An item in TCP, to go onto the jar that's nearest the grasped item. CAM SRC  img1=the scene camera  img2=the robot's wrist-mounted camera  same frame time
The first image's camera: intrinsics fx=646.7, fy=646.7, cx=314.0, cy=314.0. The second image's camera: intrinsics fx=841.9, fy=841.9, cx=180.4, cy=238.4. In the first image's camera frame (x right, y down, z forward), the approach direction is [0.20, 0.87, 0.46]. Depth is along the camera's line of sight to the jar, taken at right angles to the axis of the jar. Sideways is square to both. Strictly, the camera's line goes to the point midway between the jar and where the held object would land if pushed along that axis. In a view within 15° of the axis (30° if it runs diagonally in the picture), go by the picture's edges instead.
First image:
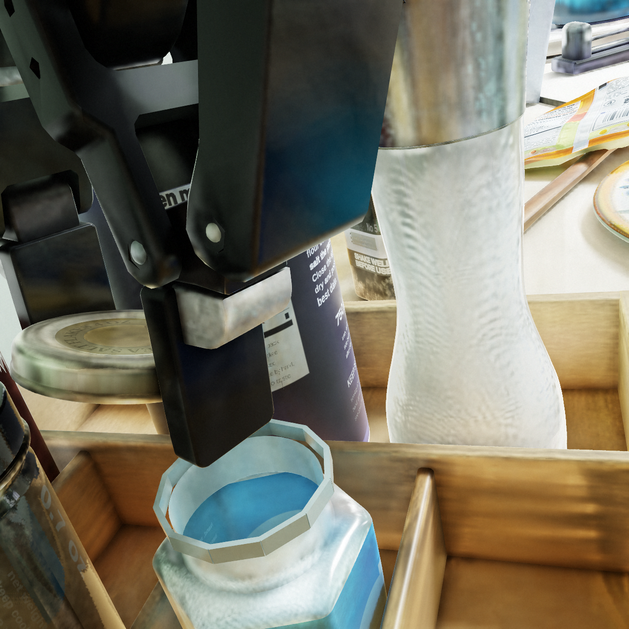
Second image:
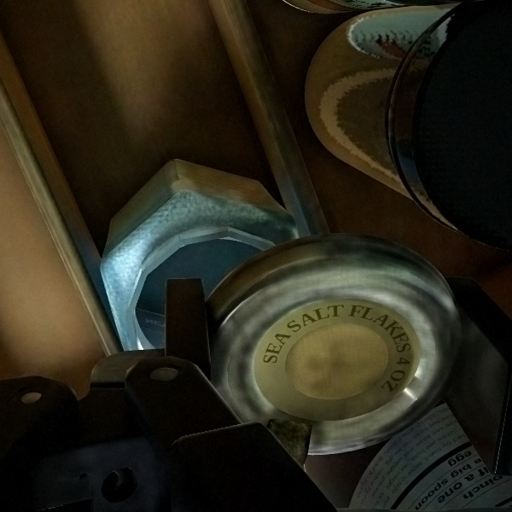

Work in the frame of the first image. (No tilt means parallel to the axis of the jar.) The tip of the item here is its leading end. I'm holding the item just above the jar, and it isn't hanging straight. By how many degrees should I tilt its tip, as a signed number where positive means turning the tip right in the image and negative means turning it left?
19.0°
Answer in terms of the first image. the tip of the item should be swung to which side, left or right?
right
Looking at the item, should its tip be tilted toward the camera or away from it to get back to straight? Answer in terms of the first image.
away
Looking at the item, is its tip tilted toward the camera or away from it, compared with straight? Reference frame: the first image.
toward
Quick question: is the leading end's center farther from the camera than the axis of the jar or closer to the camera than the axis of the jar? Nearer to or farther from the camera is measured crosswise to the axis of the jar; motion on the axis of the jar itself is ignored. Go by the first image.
Farther
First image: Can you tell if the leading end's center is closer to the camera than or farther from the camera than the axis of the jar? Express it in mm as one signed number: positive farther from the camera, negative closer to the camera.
10.7
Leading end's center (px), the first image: (134, 364)
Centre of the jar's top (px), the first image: (242, 476)
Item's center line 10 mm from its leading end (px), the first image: (134, 320)
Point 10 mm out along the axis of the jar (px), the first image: (231, 443)
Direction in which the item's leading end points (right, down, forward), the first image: [-0.06, 0.97, 0.22]
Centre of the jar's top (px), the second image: (220, 322)
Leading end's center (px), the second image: (324, 341)
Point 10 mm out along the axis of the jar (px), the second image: (225, 337)
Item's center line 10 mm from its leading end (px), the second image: (333, 378)
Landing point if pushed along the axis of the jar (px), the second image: (291, 291)
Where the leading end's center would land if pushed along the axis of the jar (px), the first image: (177, 473)
